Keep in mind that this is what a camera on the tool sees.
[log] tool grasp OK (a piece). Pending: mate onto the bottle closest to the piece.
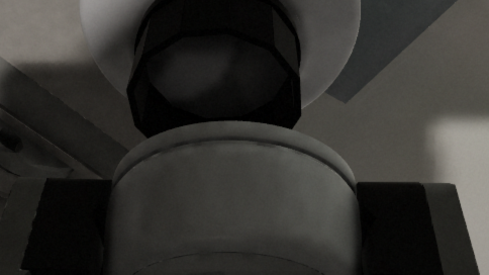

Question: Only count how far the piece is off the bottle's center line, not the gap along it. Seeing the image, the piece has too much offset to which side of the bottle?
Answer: The right

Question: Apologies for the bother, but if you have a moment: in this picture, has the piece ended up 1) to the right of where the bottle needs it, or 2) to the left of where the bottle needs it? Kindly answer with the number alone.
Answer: 1

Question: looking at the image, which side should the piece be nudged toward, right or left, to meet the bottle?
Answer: left

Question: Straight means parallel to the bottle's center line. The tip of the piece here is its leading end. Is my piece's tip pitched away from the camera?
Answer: No.

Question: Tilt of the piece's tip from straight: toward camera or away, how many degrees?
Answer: Toward, 13°

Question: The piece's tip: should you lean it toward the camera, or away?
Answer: away
